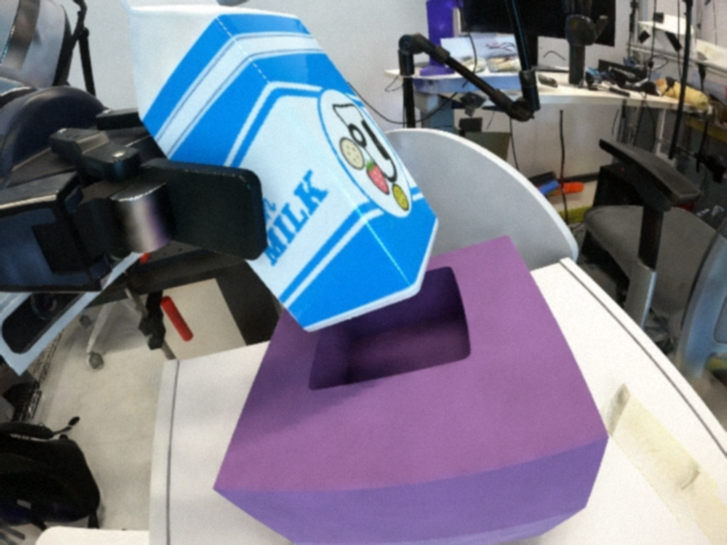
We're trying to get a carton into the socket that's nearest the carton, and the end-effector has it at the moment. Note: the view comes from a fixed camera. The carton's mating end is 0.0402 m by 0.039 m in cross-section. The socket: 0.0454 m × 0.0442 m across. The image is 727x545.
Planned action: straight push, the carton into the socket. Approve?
Not yet. Swing the carton's back end 11.9° to the right and 7.4° nearer to the camera, pivoting on its leading end. Roll it 13.2° anticlockwise, as seen from its back end. Shift the carton 2.5 mm to the left and 7.5 mm nearer to the camera. Then guide it straight in.

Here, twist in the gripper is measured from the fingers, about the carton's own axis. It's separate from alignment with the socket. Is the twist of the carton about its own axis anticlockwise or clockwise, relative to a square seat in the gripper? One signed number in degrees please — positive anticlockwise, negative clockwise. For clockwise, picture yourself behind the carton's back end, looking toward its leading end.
0.2

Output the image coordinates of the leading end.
(377, 277)

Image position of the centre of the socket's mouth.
(387, 321)

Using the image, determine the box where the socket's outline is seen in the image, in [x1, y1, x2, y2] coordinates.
[304, 263, 475, 391]

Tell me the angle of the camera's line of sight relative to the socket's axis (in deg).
53.9

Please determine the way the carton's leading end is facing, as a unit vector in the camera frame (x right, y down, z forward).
[0.56, 0.76, 0.33]

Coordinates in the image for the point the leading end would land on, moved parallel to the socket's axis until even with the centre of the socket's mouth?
(389, 305)

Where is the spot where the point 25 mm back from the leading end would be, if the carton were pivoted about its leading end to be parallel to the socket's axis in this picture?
(345, 201)
